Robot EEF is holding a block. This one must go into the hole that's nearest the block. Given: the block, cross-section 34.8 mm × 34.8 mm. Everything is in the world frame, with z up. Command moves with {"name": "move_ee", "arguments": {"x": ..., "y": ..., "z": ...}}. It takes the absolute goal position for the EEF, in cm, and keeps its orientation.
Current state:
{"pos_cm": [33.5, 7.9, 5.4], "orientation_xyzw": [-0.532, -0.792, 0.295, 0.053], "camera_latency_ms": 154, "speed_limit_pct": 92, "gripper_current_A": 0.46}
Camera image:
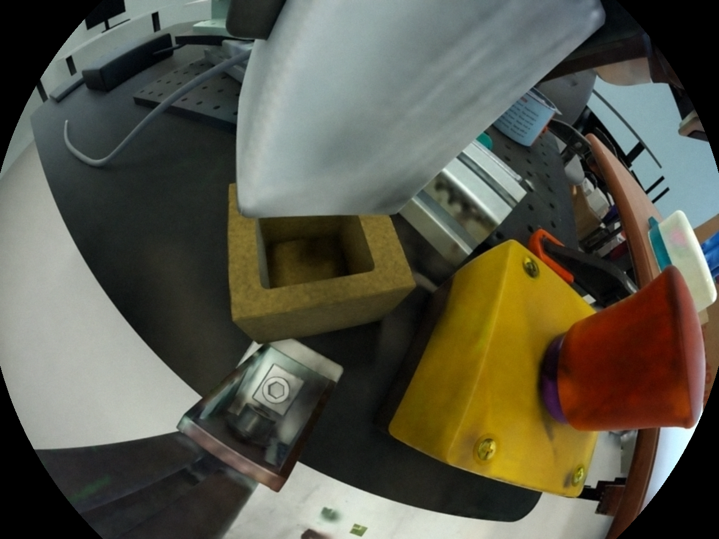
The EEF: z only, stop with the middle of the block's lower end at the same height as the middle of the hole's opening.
{"name": "move_ee", "arguments": {"x": 33.5, "y": 7.9, "z": 2.1}}
